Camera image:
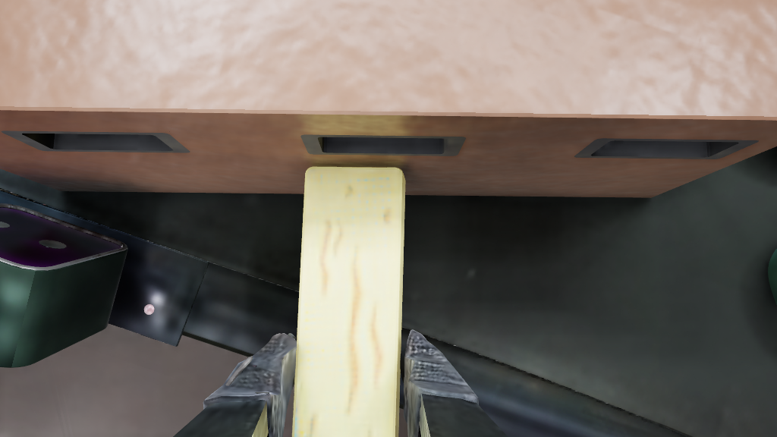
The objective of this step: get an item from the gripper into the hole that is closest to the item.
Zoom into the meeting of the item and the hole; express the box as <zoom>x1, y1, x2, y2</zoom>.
<zoom>180, 37, 580, 437</zoom>
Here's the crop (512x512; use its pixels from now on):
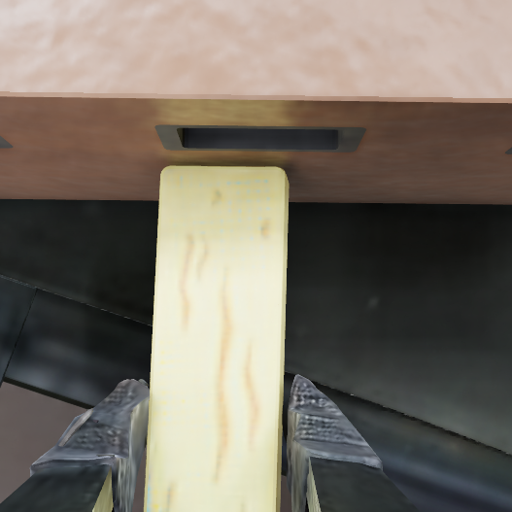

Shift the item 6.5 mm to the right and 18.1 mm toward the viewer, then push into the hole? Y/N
No. Turn the item 6.3° clockwise, as seen from its rear end. Then make that move, and slide it straight in.

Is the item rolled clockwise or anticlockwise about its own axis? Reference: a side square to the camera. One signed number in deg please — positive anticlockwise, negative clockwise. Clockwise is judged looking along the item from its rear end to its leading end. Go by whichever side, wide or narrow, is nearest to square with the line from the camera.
8.9

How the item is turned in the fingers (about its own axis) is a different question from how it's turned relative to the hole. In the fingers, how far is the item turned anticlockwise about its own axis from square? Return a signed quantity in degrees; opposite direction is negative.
7.9
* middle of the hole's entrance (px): (260, 139)
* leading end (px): (226, 170)
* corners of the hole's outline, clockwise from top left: (175, 127), (345, 129), (337, 149), (183, 148)
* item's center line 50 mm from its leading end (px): (216, 420)
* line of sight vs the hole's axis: 74.1°
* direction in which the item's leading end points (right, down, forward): [0.03, -0.99, 0.13]
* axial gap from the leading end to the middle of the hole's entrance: 1.5 mm
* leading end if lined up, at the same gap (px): (260, 147)
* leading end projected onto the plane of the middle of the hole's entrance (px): (226, 163)
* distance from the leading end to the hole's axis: 19.2 mm
